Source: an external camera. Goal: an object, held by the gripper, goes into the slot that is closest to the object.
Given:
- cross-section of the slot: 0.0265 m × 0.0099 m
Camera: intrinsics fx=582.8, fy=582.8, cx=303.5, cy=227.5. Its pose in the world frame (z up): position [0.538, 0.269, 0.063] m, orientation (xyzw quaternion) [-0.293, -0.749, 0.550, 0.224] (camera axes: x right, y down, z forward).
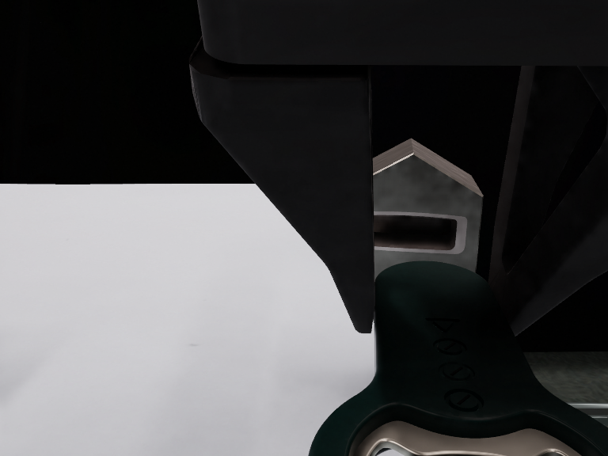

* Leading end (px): (426,276)
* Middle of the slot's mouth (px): (408,232)
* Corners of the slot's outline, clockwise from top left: (362,213), (457,217), (454,251), (361,245)
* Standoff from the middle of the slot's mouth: 23.6 mm
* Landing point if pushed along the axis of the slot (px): (422,246)
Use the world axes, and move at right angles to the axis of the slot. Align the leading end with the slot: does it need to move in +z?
Yes
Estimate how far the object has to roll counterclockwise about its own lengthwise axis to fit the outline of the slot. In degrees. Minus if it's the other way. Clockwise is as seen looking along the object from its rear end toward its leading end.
-1
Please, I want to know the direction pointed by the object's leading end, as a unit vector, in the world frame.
[-0.76, -0.65, 0.03]
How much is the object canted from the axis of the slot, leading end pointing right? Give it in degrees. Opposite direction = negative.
-2
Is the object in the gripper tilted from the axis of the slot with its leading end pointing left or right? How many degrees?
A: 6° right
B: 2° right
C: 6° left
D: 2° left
D
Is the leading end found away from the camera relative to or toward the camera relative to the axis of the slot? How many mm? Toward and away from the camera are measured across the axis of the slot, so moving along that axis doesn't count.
4.6 mm away
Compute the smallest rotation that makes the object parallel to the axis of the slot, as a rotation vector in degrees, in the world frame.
[1, -2, -2]
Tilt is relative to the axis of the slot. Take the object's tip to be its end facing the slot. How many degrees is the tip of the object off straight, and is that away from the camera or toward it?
2°, toward the camera
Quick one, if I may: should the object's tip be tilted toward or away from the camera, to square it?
Away
